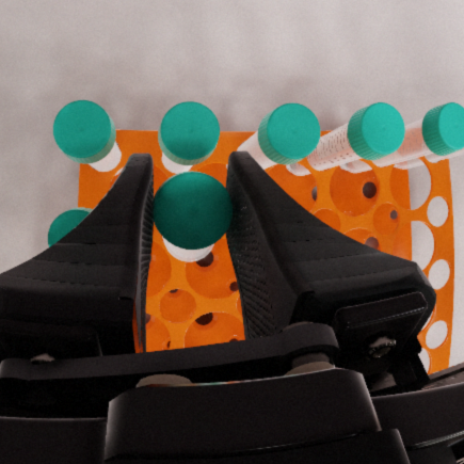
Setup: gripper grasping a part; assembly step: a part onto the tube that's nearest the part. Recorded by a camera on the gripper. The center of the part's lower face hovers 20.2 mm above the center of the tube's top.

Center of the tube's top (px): (189, 236)
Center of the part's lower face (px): (191, 209)
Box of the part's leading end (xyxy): [152, 171, 229, 247]
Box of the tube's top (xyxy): [163, 212, 214, 262]
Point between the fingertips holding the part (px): (189, 176)
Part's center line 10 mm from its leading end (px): (193, 210)
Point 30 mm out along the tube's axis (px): (199, 243)
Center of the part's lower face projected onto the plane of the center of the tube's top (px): (185, 210)
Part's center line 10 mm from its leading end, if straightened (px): (194, 209)
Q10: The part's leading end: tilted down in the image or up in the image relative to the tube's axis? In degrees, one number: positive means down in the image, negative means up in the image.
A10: -2
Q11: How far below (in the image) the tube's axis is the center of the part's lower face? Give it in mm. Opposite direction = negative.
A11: -8.8
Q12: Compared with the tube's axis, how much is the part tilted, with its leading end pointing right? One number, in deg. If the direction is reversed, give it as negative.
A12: 2
